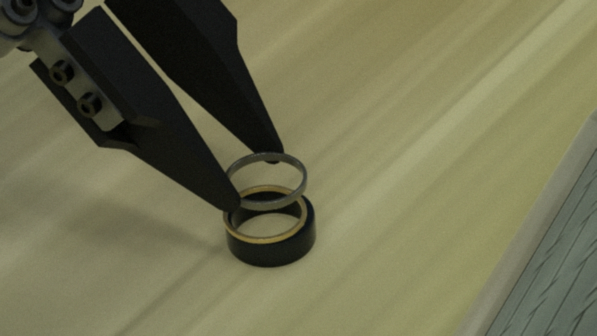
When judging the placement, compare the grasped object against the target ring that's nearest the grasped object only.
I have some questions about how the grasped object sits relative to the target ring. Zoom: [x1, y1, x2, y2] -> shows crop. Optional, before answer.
[190, 130, 370, 310]
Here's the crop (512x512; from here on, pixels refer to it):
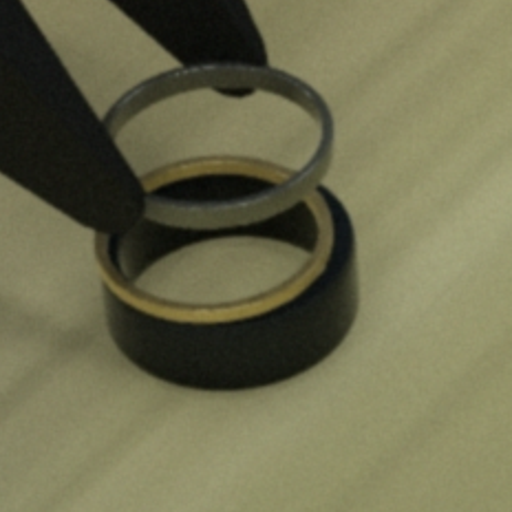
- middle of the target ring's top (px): [212, 230]
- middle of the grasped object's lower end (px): [216, 154]
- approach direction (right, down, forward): [0.06, 0.78, 0.62]
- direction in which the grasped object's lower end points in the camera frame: [0.07, 0.79, 0.61]

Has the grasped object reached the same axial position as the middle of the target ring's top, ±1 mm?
no
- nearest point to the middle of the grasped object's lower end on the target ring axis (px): [205, 153]
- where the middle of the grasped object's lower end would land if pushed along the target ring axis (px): [224, 230]

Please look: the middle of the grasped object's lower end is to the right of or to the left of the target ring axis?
right

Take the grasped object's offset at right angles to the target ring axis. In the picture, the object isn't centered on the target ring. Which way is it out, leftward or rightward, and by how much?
Rightward, 1 mm
